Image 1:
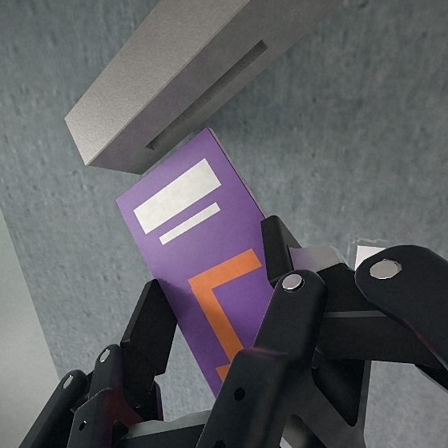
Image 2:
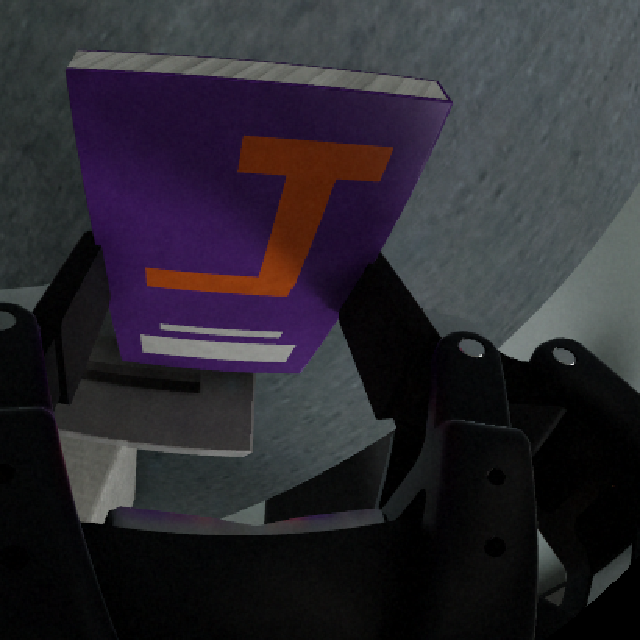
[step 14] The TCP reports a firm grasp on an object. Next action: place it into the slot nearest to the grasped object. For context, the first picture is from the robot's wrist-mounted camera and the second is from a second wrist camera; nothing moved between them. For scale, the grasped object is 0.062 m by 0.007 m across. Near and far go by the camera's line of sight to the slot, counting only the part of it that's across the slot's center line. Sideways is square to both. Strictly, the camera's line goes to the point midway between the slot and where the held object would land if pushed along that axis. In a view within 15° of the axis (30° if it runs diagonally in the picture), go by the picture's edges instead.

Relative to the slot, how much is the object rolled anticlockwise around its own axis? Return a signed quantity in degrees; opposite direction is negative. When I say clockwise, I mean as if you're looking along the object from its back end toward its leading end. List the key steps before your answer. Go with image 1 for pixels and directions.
Across its leading end, its midline runs from (118, 200) to (209, 127)
Matched to the slot, that would run from (118, 200) to (209, 127)
So it's rolled about 0°
Answer: 0
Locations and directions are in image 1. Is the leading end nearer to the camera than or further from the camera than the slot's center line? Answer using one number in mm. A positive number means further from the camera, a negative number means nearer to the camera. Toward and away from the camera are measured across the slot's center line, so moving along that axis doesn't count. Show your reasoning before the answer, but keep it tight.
Image 1: leading end at (159, 167), slot at (200, 102)
Image 2: leading end at (212, 361), slot at (112, 374)
Let g be the gap along the axis, d the offset away from image 1's camera, and s the offset to the right in image 1
s ≈ -31.1 mm
In image 1 it looks 12.9 mm out along the axis: 0.86 g + 0.51 d + 0.07 s = 12.9
In image 2 it looks 31.0 mm across the axis (right is positive): 0.84 d - 0.54 s = 31.0
Solving: g = 7.5 mm, d = 16.9 mm
Answer: 16.9
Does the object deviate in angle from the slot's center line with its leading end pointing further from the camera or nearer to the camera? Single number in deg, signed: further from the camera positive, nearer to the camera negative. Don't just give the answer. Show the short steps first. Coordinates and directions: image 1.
If it were straight, the object would be seen about 66° from end-on
It's seen about 71° from end-on
Its back end leans 71 - 66 = 5° further from the camera, so its leading end points nearer to the camera
Answer: -5
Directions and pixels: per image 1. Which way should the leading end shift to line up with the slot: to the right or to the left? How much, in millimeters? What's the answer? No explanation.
31.1 mm right
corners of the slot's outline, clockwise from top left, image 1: (144, 147), (263, 37), (268, 47), (154, 150)
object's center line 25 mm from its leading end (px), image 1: (183, 211)
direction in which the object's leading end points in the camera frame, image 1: [-0.47, -0.86, 0.21]
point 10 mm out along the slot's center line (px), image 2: (108, 366)
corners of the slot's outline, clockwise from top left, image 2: (34, 350), (201, 373), (199, 393), (29, 368)
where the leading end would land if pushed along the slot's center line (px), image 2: (211, 367)
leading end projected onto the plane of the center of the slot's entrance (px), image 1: (152, 155)
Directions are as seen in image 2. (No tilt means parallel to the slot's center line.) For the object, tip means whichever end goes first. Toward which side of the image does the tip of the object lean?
Left
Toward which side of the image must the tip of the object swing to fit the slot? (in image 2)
Right
